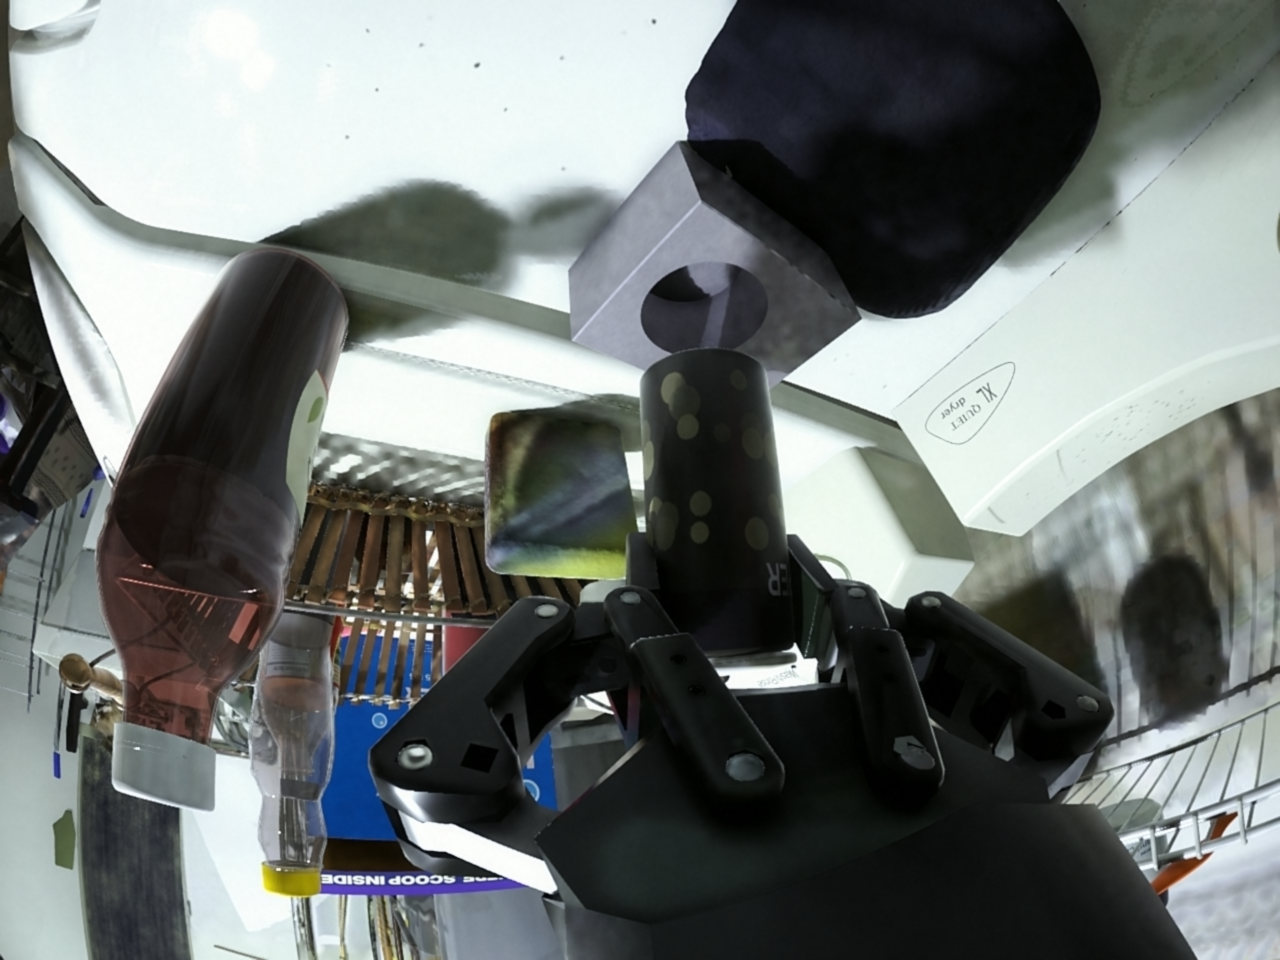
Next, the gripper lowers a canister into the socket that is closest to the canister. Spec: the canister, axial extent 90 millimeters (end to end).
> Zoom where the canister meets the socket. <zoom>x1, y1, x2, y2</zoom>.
<zoom>410, 180, 1000, 770</zoom>
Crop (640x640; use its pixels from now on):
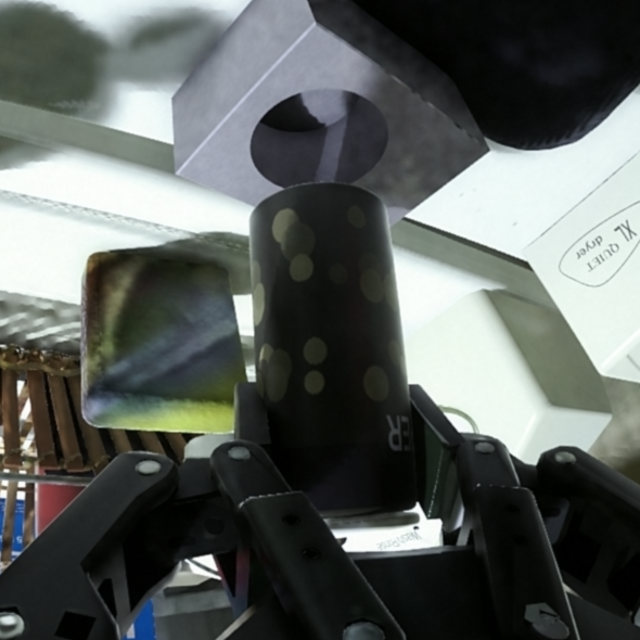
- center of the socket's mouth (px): (320,144)
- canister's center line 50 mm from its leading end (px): (335,380)
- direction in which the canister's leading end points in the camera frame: [-0.06, -0.96, 0.28]
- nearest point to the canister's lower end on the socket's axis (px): (338,207)
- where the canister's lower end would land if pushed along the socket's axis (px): (301,148)

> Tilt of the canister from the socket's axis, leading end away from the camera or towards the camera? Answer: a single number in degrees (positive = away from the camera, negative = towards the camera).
-14

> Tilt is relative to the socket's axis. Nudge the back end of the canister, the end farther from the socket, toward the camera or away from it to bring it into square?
Toward the camera

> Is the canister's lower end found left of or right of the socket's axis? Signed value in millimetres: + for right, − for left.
-6.4

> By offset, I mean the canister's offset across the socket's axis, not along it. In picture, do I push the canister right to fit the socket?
Yes

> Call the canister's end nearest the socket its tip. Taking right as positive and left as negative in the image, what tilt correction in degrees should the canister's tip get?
-6°

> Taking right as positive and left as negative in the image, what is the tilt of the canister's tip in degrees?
6°
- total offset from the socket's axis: 6.4 mm
